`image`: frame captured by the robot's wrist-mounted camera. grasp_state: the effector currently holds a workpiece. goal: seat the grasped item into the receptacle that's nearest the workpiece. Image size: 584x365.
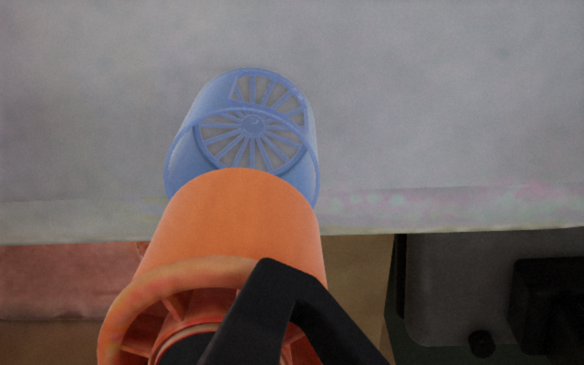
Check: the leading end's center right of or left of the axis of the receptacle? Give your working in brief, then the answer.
Leading end at [240, 237], receptacle at [241, 181]
Gap along the axis ≈ 32.4 mm
Pushed straight in, it lands at [248, 189]
Its miss has a component of 8.0 px right
Scale that way ≈ 2.79 px/mm
Offset = 8.0 / 2.79 = 2.9 mm
Answer: right
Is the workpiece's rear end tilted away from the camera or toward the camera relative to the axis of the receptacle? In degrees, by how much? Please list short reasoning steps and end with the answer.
If it were straight, the workpiece would be seen about 33° from end-on
It's seen about 33° from end-on
Its rear end leans 33 - 33 = 0°
Answer: 0 degrees
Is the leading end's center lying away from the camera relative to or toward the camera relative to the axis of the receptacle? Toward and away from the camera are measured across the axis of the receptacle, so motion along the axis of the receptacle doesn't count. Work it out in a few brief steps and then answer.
Leading end at [240, 237], receptacle at [241, 181]
Gap along the axis ≈ 32.4 mm
Pushed straight in, it lands at [248, 189]
Its miss has a component of 6.4 px away from the camera
Scale that way ≈ 2.46 px/mm
Offset = 6.4 / 2.46 = 2.6 mm
Answer: away
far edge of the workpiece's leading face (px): [229, 299]
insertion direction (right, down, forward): [0.01, -0.46, 0.89]
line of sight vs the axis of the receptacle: 28 degrees
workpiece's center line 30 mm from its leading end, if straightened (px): [230, 298]
